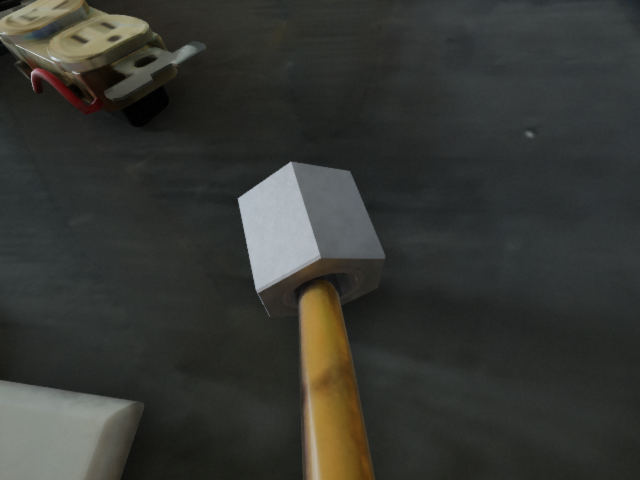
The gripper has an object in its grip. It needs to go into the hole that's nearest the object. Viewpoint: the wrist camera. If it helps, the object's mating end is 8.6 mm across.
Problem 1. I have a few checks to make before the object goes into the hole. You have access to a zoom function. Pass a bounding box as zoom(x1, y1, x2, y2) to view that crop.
zoom(220, 200, 500, 480)
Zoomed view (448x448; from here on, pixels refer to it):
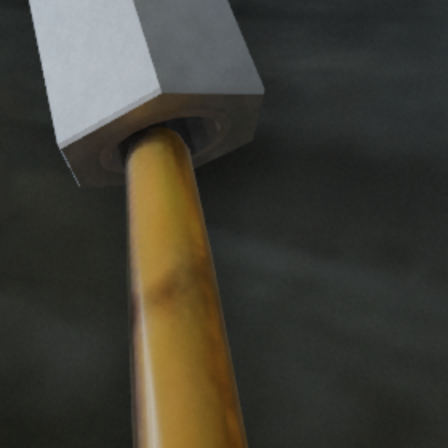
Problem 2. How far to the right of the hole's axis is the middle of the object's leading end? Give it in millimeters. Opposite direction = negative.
-1.2
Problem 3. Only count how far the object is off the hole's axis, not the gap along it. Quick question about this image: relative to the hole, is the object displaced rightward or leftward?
It's displaced leftward.
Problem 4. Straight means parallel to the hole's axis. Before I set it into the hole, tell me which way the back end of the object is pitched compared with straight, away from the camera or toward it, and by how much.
Toward the camera by 19°
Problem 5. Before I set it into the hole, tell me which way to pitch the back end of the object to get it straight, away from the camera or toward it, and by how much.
Away from the camera by 19°
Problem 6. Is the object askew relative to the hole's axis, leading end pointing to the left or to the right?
right
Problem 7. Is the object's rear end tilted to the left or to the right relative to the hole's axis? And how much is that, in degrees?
left, 7°
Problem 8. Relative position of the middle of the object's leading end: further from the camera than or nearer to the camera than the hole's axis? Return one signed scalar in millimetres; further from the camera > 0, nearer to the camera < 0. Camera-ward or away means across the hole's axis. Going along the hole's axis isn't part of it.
-4.0
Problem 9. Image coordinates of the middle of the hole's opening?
[166, 144]
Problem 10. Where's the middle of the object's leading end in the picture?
[156, 144]
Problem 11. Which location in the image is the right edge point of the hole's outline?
[220, 127]
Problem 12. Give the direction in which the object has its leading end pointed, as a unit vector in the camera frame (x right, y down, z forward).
[-0.09, -0.66, 0.74]
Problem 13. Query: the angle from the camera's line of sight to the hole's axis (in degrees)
68°
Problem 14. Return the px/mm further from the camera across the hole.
3.0
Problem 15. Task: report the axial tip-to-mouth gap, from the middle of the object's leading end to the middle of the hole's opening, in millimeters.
1.3 mm
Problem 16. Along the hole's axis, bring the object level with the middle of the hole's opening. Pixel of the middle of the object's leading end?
[153, 135]
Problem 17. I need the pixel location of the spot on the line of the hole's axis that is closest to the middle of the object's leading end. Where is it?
[169, 153]
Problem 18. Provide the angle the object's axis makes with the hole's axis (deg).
20°
